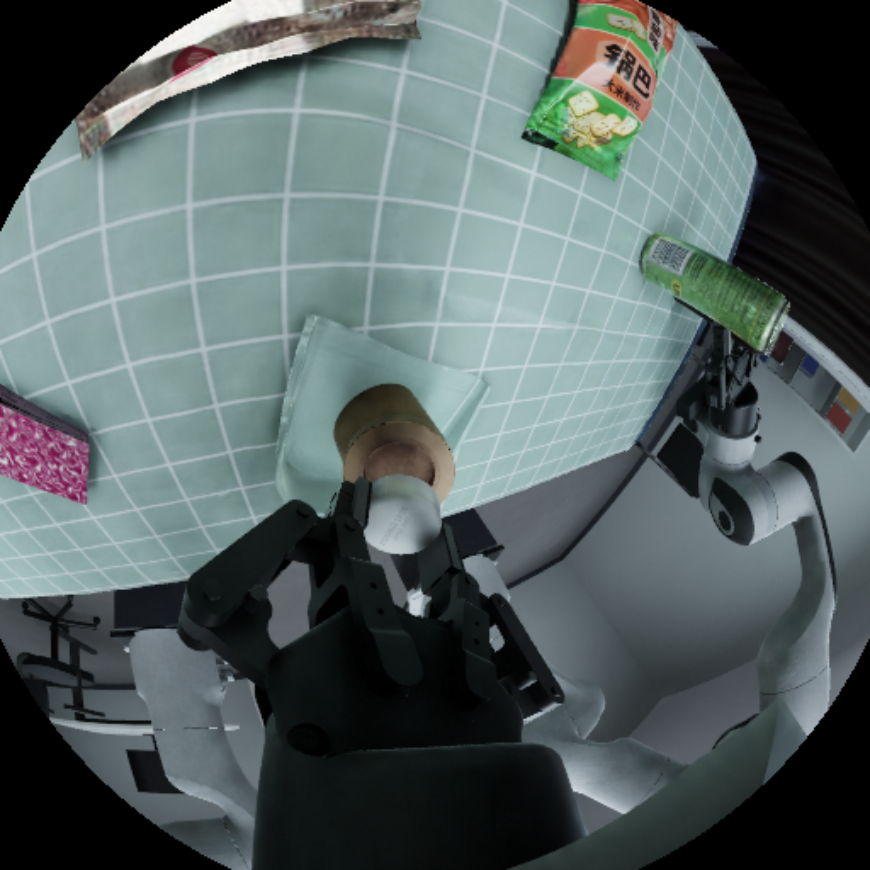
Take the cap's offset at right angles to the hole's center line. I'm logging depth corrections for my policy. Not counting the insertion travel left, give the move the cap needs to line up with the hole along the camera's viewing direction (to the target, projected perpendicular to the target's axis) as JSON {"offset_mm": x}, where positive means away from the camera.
{"offset_mm": -3}
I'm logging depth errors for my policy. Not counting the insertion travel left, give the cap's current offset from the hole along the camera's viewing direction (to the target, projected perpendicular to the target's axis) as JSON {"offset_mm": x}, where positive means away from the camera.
{"offset_mm": 3}
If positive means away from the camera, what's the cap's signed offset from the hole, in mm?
+3 mm
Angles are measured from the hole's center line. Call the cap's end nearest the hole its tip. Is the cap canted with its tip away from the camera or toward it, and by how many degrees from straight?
Tip toward the camera, 6.3°
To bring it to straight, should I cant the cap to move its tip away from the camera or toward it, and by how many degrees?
Tip away from the camera, 6.3°
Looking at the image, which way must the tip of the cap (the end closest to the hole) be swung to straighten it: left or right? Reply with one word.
left
